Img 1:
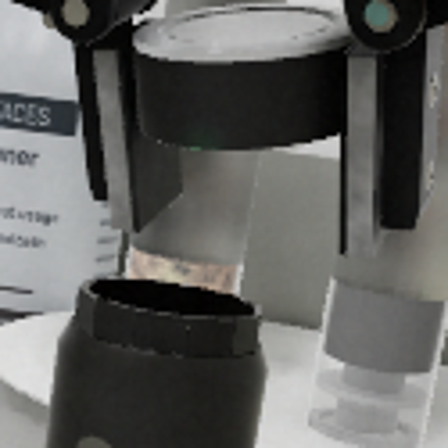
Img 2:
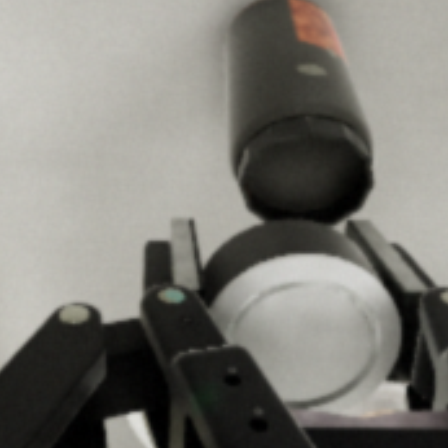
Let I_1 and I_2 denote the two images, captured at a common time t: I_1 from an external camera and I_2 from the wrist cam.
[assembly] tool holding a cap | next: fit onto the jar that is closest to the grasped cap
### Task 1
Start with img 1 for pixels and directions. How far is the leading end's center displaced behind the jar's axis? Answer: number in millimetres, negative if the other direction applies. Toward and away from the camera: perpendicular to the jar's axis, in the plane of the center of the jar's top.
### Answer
1.8
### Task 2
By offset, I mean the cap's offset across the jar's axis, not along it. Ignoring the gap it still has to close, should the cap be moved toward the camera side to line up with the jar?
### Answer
Yes
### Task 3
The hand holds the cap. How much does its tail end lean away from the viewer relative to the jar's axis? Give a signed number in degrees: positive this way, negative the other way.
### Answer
-14
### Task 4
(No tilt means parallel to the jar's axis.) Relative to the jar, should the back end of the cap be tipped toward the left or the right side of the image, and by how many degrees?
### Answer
Toward the right side, 10 degrees
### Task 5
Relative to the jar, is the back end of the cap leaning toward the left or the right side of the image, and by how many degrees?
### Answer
Toward the left side, 10 degrees
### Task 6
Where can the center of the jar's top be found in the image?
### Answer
(170, 297)
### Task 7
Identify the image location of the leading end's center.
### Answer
(251, 118)
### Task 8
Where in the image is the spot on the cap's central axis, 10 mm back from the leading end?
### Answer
(249, 63)
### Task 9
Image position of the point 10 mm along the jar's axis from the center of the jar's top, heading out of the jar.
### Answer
(178, 245)
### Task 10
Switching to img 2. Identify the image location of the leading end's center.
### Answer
(283, 298)
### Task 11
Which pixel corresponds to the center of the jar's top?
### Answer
(305, 185)
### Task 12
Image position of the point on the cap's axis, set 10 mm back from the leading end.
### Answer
(293, 325)
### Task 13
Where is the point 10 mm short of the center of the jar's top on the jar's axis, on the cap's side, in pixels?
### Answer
(310, 210)
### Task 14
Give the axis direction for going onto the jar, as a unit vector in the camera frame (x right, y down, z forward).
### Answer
[0.08, -0.60, 0.79]
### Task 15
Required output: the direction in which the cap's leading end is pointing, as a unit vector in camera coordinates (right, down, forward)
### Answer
[0.00, -0.35, 0.94]
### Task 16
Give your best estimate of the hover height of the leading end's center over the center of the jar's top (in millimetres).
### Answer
35.0 mm
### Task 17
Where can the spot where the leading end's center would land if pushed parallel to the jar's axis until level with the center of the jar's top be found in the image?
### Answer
(271, 197)
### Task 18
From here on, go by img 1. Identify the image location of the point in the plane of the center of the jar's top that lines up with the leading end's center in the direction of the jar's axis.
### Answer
(222, 303)
